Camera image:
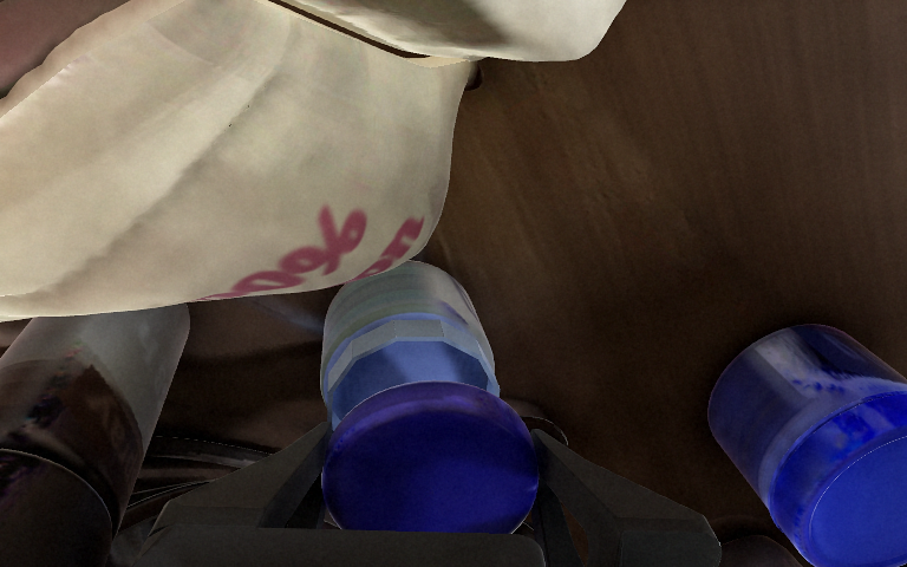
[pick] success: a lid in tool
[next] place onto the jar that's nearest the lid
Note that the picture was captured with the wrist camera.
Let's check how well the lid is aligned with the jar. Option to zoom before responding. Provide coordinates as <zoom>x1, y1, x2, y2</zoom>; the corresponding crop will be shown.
<zoom>270, 257, 580, 567</zoom>
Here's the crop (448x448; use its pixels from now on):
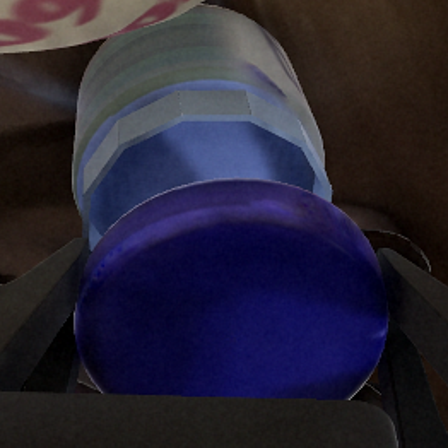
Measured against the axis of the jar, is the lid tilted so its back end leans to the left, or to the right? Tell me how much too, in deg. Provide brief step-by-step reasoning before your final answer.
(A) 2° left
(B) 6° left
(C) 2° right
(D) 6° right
Leading end at (234, 292)
10 mm back along its center line: (234, 327)
If it were straight, that would be at (240, 328)
The difference has a component of 5.8 px to the left
At about 5.27 px/mm, that's 5.8 / 5.27 = 1.1 mm
Its back end leans asin(1.1 / 10) = 6° that way, so its leading end points to the right
Final answer: B
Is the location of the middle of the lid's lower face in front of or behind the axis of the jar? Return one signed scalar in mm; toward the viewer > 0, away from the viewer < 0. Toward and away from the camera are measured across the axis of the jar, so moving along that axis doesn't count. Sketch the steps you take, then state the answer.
Leading end at (234, 292), jar at (208, 220)
Gap along the axis ≈ 16.4 mm
Pushed straight on, it lands at (224, 239)
Its miss has a component of 22.2 px away from the viewer
Scale that way ≈ 3.7 px/mm
Offset = 22.2 / 3.7 = 6.0 mm
Final answer: -6.0
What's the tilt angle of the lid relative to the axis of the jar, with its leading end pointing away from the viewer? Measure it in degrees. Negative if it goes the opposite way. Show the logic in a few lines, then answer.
Leading end at (234, 292)
10 mm back along its center line: (234, 327)
If it were straight, that would be at (240, 328)
The difference has a component of 1.3 px toward the viewer
At about 3.88 px/mm, that's 1.3 / 3.88 = 0.3 mm
Its back end leans asin(0.3 / 10) = 2° that way, so its leading end points away from the viewer
Final answer: 2
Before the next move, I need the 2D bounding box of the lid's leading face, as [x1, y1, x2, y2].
[88, 174, 378, 396]
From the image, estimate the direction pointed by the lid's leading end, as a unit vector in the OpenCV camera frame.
[-0.04, -0.44, 0.89]
